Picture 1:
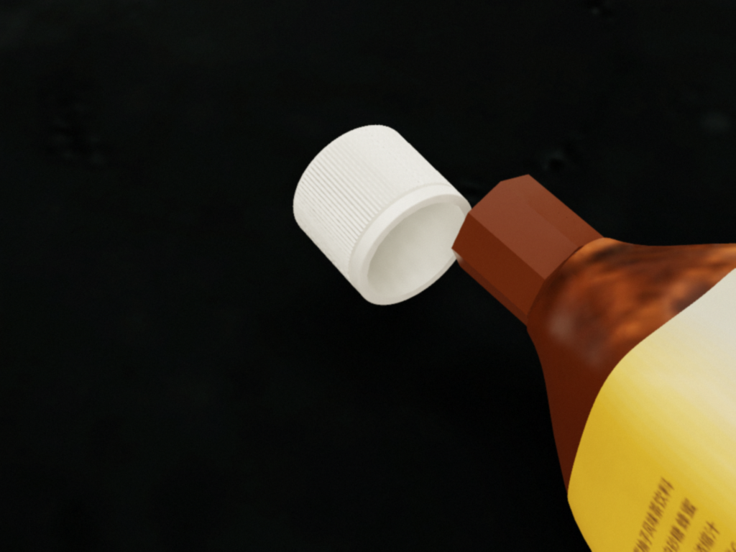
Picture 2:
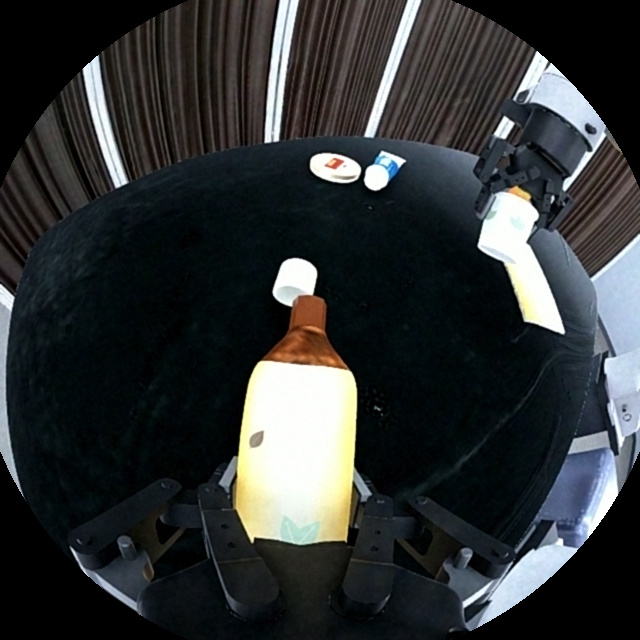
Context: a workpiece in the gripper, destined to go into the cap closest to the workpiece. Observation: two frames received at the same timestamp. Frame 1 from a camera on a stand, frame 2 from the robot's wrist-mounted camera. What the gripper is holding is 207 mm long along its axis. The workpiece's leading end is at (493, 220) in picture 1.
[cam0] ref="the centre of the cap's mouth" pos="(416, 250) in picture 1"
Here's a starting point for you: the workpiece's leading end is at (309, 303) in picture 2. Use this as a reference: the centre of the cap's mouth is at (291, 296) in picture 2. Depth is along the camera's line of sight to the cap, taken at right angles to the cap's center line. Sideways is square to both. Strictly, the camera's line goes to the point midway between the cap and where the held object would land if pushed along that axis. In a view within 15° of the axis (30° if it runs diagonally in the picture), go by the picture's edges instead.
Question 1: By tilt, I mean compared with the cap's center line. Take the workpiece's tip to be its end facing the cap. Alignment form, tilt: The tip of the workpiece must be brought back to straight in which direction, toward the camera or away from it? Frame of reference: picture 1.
The tip must be brought back 5° away from the camera.

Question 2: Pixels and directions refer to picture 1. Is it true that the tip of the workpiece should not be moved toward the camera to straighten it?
Yes

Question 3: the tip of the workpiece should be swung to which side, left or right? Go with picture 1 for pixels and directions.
right

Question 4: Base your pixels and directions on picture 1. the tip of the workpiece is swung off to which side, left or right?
left

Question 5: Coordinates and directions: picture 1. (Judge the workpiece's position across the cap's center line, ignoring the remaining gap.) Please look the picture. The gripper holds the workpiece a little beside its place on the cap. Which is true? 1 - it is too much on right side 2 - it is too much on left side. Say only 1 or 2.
1

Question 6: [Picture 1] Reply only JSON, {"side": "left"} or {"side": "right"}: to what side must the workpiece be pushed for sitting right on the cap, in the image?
{"side": "left"}
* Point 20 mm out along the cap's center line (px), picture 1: (476, 312)
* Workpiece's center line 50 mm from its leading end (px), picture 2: (302, 375)
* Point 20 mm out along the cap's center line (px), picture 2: (285, 319)
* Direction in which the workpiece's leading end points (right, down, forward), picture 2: [0.07, -0.90, 0.43]
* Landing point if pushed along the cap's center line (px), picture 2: (311, 295)
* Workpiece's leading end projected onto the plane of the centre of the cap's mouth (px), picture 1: (472, 199)
